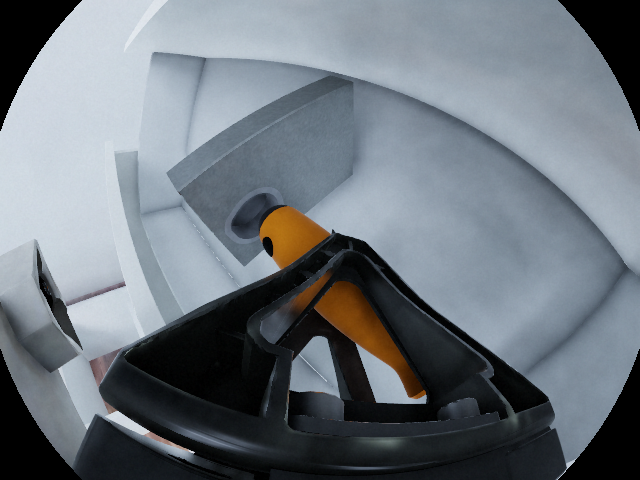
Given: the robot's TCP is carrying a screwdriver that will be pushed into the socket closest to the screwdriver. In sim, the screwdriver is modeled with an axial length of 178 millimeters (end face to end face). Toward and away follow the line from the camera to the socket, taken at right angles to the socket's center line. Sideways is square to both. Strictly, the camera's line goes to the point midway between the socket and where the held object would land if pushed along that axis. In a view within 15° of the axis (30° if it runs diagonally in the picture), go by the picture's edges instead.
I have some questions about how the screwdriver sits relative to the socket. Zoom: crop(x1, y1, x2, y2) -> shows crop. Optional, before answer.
crop(170, 120, 390, 340)
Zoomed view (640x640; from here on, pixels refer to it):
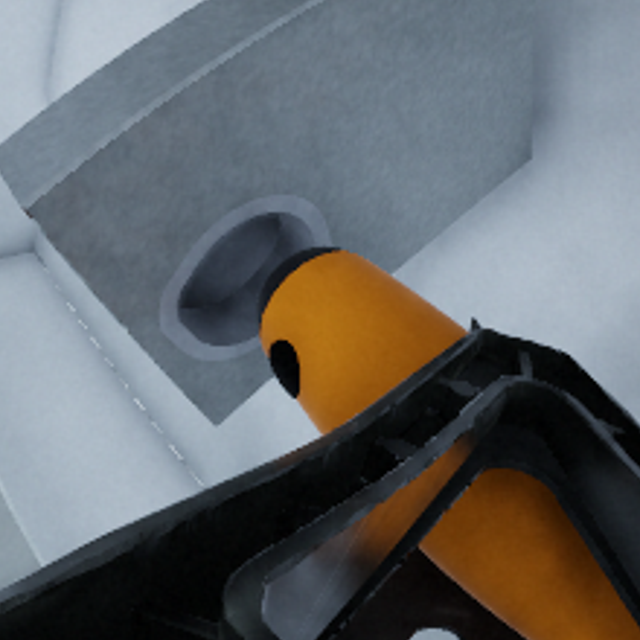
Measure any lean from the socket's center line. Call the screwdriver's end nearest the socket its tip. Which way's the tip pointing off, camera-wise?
Away from the camera.
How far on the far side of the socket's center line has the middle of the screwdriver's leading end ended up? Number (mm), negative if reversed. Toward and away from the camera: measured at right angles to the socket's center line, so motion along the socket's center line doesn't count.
-4
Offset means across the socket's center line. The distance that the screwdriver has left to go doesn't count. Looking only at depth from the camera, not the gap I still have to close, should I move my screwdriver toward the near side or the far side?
Toward the far side.
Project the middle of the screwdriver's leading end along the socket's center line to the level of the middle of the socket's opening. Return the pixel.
[260, 254]
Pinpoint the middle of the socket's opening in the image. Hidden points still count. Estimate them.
[252, 282]
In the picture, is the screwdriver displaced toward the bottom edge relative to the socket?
No
